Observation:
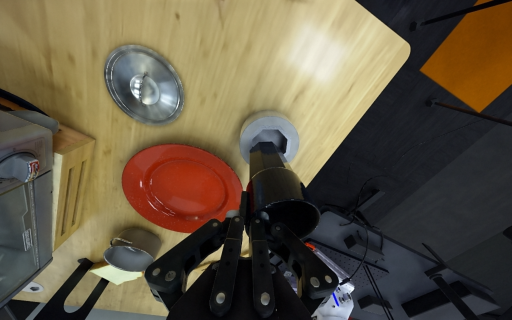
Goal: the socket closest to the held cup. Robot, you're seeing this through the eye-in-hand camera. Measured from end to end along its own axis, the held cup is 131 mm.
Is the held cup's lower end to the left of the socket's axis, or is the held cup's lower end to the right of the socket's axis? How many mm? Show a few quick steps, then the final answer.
Leading end at (264, 154), socket at (269, 146)
Gap along the axis ≈ 16.7 mm
Pushed straight in, it lands at (263, 150)
Its miss has a component of 6.5 px to the left
Scale that way ≈ 0.57 px/mm
Offset = 6.5 / 0.57 = 11.4 mm
So: Left, 11.4 mm

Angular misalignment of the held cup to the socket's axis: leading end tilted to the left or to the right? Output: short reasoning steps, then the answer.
Leading end at (264, 154)
50 mm back along its center line: (269, 174)
If it were straight, that would be at (267, 171)
The difference has a component of 1.4 px to the right
At about 0.71 px/mm, that's 1.4 / 0.71 = 2.0 mm
Its tail end leans asin(2.0 / 50) = 2° that way, so its leading end points to the left
So: Left

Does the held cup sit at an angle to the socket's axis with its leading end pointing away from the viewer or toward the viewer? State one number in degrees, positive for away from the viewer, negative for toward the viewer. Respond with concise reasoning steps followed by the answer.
If it were straight, the held cup would be seen about 29° from end-on
It's seen about 34° from end-on
Its tail end leans 34 - 29 = 5° away from the viewer, so its leading end points toward the viewer
So: -5

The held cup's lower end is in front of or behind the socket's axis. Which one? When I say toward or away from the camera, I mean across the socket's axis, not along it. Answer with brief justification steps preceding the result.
Leading end at (264, 154), socket at (269, 146)
Gap along the axis ≈ 16.7 mm
Pushed straight in, it lands at (263, 150)
Its miss has a component of 3.0 px away from the viewer
Scale that way ≈ 0.51 px/mm
Offset = 3.0 / 0.51 = 5.9 mm
So: Behind

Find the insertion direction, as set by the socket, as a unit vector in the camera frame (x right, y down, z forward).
[-0.04, -0.50, 0.87]

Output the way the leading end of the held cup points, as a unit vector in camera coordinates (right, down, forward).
[-0.10, -0.57, 0.82]
